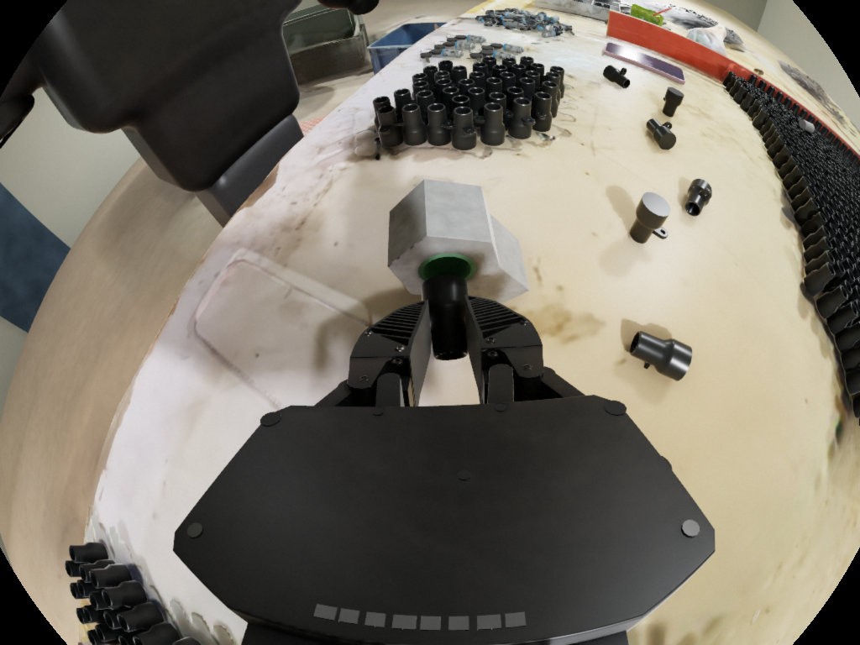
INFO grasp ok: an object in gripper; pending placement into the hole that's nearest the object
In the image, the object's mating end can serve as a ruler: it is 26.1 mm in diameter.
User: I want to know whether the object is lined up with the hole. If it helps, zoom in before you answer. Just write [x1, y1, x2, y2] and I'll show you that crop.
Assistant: [360, 240, 510, 390]
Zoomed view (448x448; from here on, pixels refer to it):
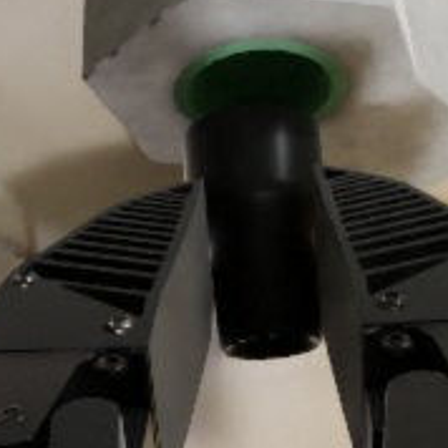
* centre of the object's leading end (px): x=251, y=137
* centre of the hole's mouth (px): x=260, y=91
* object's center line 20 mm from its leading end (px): x=261, y=235
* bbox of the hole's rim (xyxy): [189, 49, 330, 128]
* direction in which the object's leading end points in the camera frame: [-0.07, -0.94, 0.34]
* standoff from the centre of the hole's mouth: 6.3 mm
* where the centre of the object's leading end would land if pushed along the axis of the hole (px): x=249, y=109

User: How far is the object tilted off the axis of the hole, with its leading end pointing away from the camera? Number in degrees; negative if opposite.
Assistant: -5.0

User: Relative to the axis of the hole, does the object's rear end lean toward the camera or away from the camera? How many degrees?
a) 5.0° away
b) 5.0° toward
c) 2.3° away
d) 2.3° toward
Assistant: a

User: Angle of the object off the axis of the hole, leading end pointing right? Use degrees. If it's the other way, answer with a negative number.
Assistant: -1.5

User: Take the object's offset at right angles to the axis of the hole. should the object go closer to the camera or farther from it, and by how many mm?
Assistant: closer to the camera, 5.9 mm

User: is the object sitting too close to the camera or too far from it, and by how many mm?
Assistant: too far from the camera, 5.9 mm
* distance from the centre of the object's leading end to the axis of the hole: 6.3 mm
